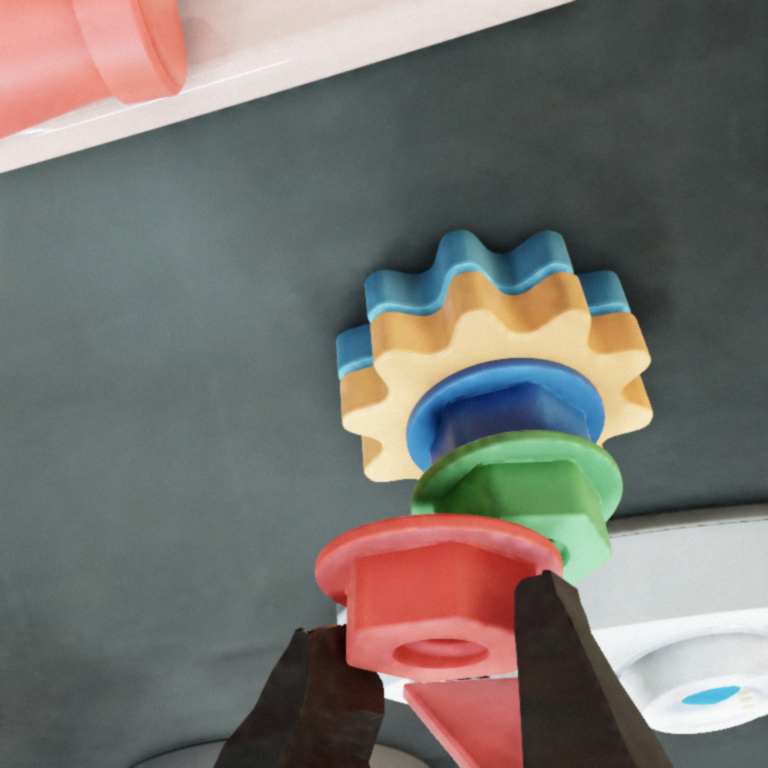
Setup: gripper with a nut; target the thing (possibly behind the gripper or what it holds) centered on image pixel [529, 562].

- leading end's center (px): (438, 565)
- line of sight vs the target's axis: 60.4°
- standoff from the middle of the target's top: 5.7 mm
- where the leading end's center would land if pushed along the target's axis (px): (433, 530)
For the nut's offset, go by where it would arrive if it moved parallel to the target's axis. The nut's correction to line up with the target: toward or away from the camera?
Away
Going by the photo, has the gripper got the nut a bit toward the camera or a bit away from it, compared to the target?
A bit toward the camera, 13.0 mm.
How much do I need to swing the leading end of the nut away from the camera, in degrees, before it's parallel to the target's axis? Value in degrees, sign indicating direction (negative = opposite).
7.2
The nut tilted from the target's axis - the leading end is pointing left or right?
right
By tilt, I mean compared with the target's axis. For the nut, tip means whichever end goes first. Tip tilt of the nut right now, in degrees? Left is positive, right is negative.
-5.9°
